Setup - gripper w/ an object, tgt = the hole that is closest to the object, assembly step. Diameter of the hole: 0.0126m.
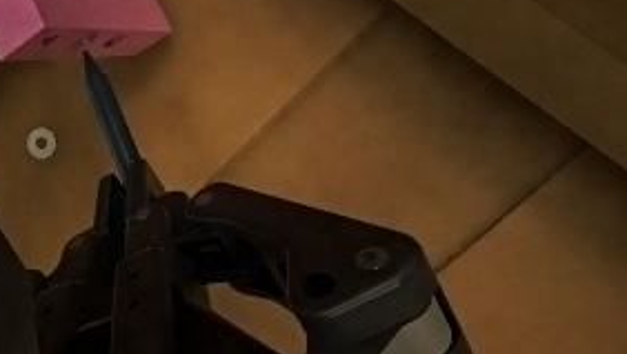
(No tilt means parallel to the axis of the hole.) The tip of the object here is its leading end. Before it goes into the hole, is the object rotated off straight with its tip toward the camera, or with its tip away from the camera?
It's rotated with its tip away from the camera.
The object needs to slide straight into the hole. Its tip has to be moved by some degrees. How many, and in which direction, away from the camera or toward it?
13 degrees, toward the camera.
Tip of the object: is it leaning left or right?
Right.
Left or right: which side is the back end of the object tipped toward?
Left
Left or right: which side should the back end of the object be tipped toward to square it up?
Right
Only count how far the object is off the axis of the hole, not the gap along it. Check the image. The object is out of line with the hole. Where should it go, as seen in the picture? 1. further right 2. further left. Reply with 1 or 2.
1
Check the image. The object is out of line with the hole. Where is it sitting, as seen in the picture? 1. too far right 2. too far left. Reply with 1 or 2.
2
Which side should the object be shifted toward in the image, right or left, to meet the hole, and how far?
Right, 1.7 mm
